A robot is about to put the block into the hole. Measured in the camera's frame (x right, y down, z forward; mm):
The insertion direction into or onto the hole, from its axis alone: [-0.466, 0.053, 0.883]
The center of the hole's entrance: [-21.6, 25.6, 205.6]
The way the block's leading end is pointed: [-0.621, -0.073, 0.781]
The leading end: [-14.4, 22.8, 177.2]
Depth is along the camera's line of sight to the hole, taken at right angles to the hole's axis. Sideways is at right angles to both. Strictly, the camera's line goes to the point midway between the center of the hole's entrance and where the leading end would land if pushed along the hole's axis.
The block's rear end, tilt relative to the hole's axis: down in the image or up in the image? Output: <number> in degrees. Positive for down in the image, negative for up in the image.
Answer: 5
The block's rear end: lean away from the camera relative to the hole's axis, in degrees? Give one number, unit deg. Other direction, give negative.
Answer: 12
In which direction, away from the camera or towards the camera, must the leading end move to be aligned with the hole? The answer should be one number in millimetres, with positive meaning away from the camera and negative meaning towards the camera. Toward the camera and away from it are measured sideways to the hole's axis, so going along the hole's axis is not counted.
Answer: 7.0
